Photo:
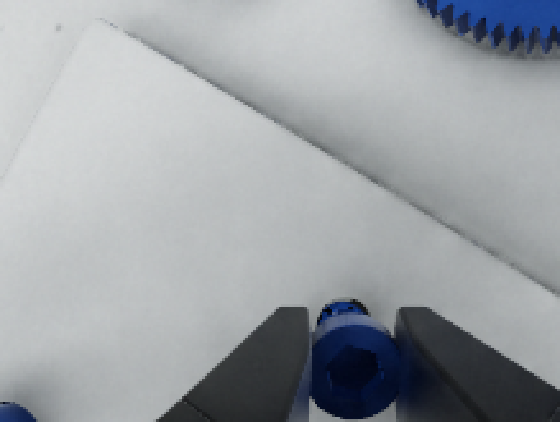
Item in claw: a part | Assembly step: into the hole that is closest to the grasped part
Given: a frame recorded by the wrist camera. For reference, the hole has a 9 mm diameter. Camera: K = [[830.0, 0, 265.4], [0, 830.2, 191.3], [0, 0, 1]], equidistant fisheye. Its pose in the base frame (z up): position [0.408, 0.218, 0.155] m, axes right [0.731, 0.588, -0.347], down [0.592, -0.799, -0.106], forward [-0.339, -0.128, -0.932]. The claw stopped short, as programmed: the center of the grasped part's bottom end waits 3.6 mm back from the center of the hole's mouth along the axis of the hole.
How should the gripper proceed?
Swing the part's back end 12.8 degrees up in the image and 16.7 degrees away from the camera, pivoting on its leading end. Then push it straight in.
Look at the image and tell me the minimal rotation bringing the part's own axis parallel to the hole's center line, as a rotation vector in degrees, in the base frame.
[4, -21, 0]
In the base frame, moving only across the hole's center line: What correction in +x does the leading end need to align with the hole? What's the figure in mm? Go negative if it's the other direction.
0
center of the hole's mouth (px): [344, 324]
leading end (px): [341, 325]
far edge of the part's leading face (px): [316, 331]
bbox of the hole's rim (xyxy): [318, 297, 371, 351]
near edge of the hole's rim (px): [370, 319]
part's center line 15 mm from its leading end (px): [347, 347]
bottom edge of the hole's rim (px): [349, 351]
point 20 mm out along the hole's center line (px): [308, 331]
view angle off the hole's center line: 15.1 degrees
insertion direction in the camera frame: [0.35, 0.11, 0.93]
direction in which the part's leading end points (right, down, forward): [0.03, -0.06, 1.00]
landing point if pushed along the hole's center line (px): [347, 324]
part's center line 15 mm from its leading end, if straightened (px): [314, 330]
